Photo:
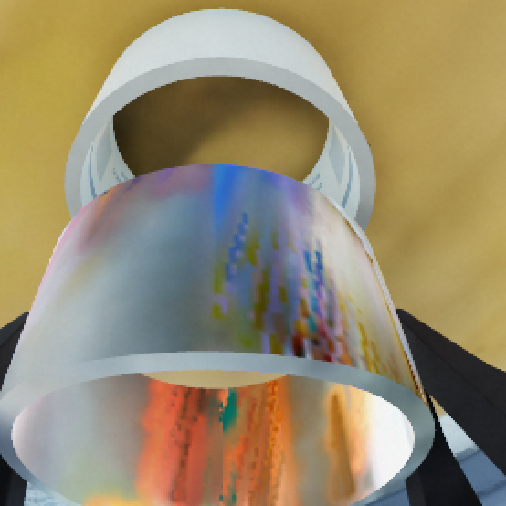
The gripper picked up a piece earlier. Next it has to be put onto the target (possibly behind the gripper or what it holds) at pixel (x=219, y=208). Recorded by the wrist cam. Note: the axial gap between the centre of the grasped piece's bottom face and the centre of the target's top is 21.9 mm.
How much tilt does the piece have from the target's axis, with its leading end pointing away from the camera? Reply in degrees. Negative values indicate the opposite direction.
2
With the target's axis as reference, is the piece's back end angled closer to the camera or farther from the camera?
closer
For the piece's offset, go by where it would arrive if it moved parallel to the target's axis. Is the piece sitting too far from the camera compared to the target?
Yes
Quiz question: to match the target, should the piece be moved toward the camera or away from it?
Toward it
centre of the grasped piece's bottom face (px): (213, 307)
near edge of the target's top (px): (223, 55)
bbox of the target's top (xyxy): [65, 59, 376, 310]
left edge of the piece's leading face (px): (53, 299)
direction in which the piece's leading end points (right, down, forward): [-0.02, -0.46, 0.89]
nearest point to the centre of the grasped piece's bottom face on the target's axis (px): (219, 265)
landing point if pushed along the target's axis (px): (214, 249)
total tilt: 2 deg
